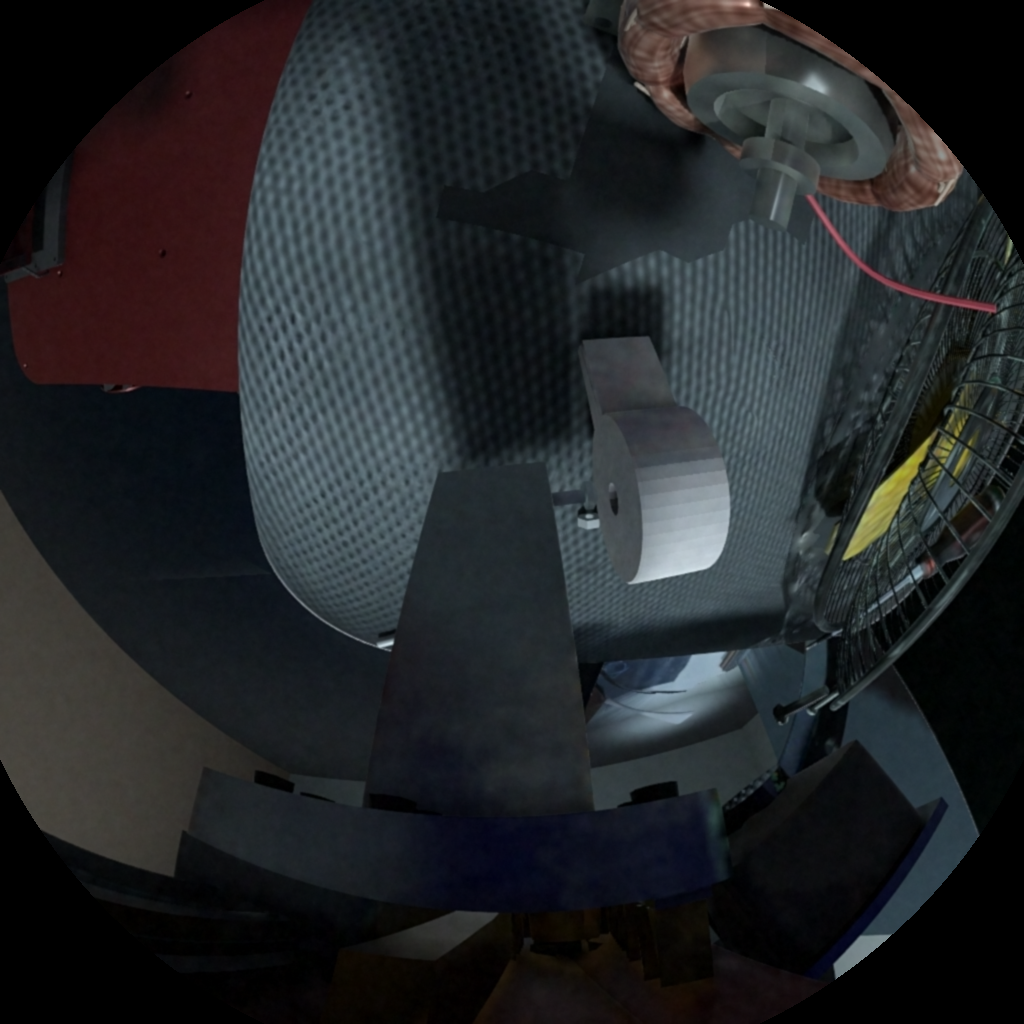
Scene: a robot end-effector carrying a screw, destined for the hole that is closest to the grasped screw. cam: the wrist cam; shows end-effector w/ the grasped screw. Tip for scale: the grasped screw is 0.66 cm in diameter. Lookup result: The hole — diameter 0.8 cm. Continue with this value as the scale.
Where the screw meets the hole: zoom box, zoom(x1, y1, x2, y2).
zoom(520, 420, 640, 540)
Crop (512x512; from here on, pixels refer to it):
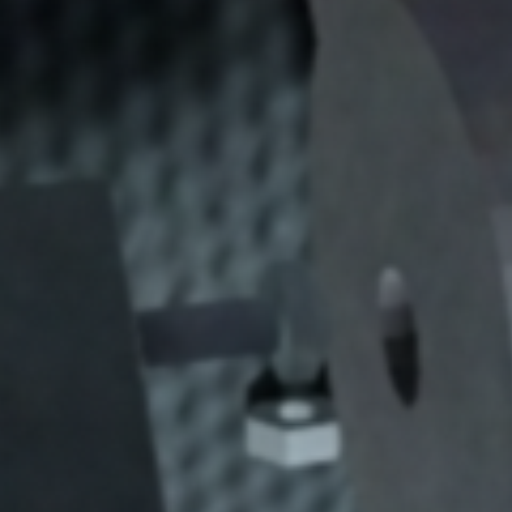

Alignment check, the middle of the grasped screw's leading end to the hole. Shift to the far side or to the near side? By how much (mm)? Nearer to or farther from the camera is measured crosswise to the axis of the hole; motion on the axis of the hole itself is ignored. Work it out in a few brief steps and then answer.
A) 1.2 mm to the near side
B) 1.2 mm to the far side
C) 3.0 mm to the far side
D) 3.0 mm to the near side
Leading end at x=324, y=316, hole at x=398, y=338
Gap along the axis ≈ 4.7 mm
Pushed straight in, it lands at x=408, y=304
Its miss has a component of 13.9 px to the near side
Scale that way ≈ 4.68 px/mm
Offset = 13.9 / 4.68 = 3.0 mm
Answer: C
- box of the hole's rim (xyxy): [379, 268, 420, 408]
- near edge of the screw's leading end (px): x=337, y=314
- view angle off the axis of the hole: 75°
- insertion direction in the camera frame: [0.99, -0.15, 0.00]
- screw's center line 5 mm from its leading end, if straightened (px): x=233, y=330
